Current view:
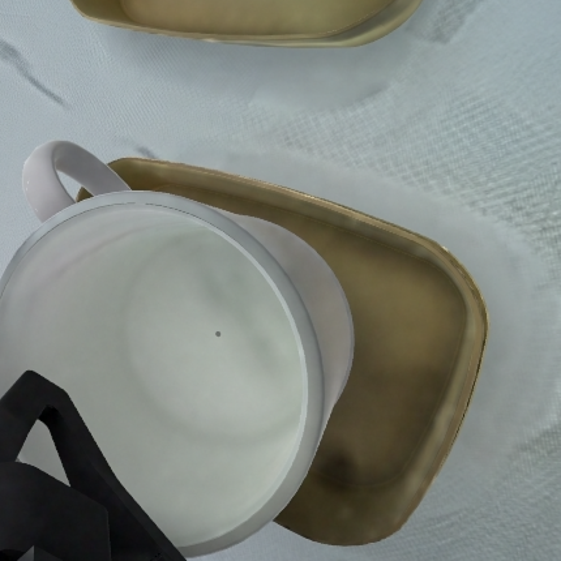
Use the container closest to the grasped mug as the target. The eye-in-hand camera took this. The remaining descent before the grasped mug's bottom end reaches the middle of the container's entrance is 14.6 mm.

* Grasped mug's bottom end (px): (224, 331)
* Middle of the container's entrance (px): (209, 327)
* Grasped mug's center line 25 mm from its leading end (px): (204, 339)
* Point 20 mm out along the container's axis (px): (183, 332)
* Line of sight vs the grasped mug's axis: 16 degrees
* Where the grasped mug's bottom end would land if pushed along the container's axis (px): (241, 327)
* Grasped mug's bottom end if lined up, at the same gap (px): (191, 331)

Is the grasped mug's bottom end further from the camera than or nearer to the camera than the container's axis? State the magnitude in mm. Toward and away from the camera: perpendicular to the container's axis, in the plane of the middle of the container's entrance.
Nearer, 13.2 mm

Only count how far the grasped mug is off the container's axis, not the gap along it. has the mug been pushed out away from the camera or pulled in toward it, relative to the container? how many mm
pulled in toward the camera, 13.2 mm

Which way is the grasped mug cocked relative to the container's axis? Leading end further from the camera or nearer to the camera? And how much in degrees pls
Further, 12 degrees

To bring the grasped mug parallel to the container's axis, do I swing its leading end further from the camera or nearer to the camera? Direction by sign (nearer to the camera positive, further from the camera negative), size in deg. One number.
12
